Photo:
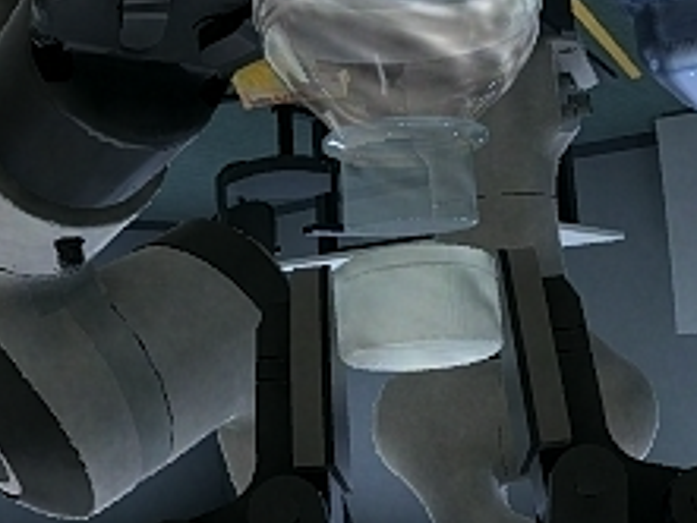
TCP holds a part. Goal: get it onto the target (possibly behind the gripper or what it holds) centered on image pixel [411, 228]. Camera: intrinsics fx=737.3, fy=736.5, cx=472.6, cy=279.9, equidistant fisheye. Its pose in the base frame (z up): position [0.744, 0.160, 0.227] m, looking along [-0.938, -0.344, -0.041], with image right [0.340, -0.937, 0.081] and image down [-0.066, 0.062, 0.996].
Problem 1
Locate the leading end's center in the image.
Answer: (414, 271)

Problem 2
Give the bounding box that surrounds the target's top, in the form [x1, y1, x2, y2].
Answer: [344, 219, 478, 237]

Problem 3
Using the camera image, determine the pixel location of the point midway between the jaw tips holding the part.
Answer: (417, 309)

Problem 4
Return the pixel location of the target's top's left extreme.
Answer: (344, 234)

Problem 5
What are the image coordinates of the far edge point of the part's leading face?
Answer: (415, 293)

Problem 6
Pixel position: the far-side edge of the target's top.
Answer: (411, 236)

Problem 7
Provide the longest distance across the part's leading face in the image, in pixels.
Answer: 162

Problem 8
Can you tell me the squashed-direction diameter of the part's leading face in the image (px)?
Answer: 49

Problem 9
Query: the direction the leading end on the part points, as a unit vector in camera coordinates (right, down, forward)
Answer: [-0.10, -0.96, 0.27]

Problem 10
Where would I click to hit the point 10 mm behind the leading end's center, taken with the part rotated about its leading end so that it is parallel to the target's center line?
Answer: (418, 324)

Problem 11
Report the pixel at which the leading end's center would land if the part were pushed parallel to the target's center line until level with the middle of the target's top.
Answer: (410, 229)

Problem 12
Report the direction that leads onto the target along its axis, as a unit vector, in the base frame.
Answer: [0.00, 0.00, -1.00]

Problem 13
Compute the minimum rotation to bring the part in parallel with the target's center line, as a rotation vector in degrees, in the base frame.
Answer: [4, -13, 0]

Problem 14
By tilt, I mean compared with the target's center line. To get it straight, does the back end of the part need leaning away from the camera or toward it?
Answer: Away from the camera

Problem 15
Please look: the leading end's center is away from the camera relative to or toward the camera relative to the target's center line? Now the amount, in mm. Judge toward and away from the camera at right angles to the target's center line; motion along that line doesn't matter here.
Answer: Hard to tell from this view: probably between 6 mm toward and 15 mm away. A closer look or another angle would help.
